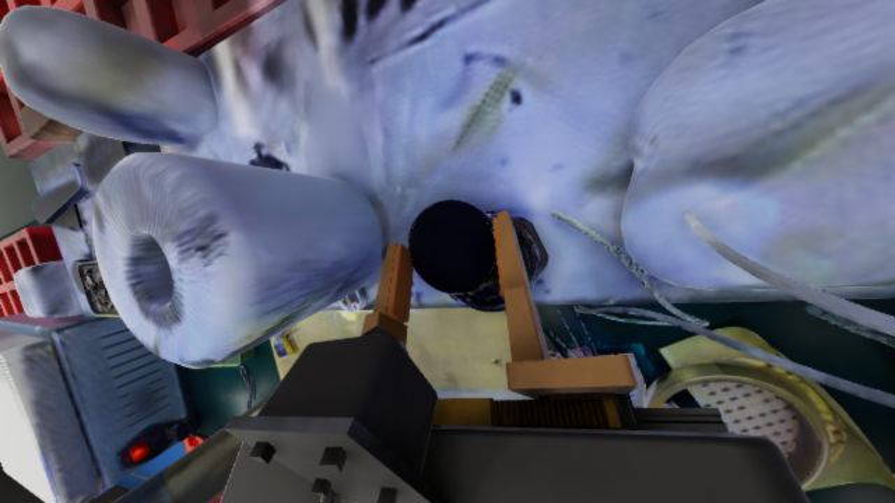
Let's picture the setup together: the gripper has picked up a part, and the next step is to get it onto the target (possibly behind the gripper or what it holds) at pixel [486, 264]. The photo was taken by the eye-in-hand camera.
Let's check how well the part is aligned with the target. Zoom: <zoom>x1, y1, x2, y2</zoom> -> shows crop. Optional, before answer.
<zoom>350, 140, 600, 390</zoom>
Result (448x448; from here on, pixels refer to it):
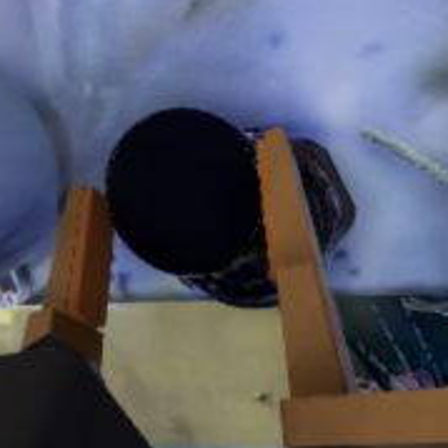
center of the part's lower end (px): x=184, y=193
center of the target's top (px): x=244, y=223
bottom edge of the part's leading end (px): x=184, y=274
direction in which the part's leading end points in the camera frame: [0.33, -0.20, 0.92]
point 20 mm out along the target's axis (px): x=226, y=242
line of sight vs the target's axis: 18°
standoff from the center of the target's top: 8.1 mm
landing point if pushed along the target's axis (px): x=193, y=188
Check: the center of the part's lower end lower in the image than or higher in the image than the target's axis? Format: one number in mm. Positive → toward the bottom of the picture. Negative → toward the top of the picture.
-8.7
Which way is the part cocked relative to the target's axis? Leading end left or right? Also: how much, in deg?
1° left
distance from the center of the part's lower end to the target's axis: 16.9 mm
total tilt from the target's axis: 2°
